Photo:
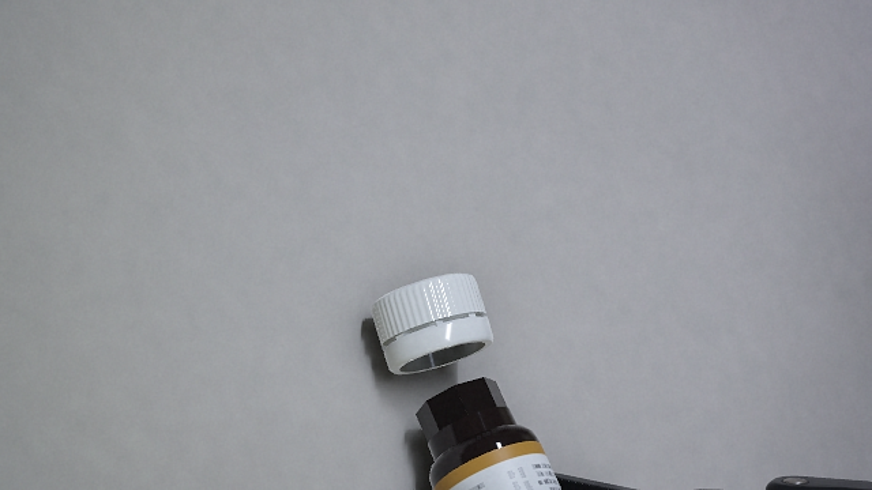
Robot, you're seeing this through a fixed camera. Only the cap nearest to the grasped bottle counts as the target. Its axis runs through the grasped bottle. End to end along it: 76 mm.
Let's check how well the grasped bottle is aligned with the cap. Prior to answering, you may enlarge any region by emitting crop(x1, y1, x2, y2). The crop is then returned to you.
crop(290, 230, 550, 490)
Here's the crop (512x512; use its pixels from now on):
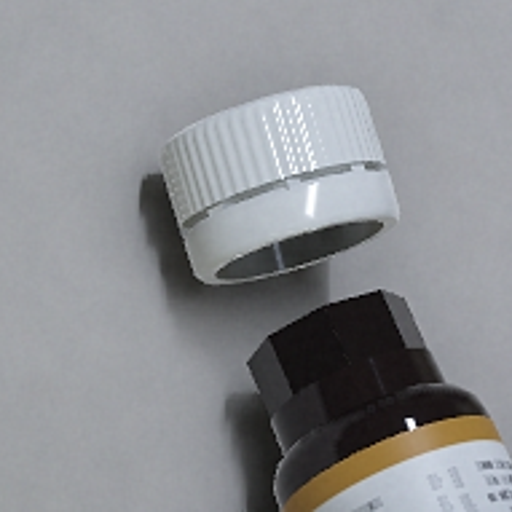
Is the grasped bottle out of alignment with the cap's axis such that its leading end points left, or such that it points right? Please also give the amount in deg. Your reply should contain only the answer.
Left, 7°
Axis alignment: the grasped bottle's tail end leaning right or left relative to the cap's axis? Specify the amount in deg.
Right, 7°
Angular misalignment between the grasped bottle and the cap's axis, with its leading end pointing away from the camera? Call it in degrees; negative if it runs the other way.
6
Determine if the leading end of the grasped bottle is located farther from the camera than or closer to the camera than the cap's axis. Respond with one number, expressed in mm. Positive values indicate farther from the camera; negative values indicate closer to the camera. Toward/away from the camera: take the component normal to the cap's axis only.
-0.3
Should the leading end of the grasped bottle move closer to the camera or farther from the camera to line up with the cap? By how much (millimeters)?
Farther, 0.3 mm
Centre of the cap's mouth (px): [299, 250]
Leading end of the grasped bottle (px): [325, 329]
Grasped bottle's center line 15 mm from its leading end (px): [381, 456]
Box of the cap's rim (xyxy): [216, 220, 383, 279]
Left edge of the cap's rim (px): [214, 276]
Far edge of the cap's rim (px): [303, 264]
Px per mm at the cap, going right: 9.5
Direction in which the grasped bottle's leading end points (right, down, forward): [-0.39, -0.87, 0.31]
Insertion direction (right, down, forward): [-0.29, -0.93, 0.20]
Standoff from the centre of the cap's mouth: 8.9 mm
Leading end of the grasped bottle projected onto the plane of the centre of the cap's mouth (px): [300, 249]
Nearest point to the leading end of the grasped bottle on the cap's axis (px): [324, 330]
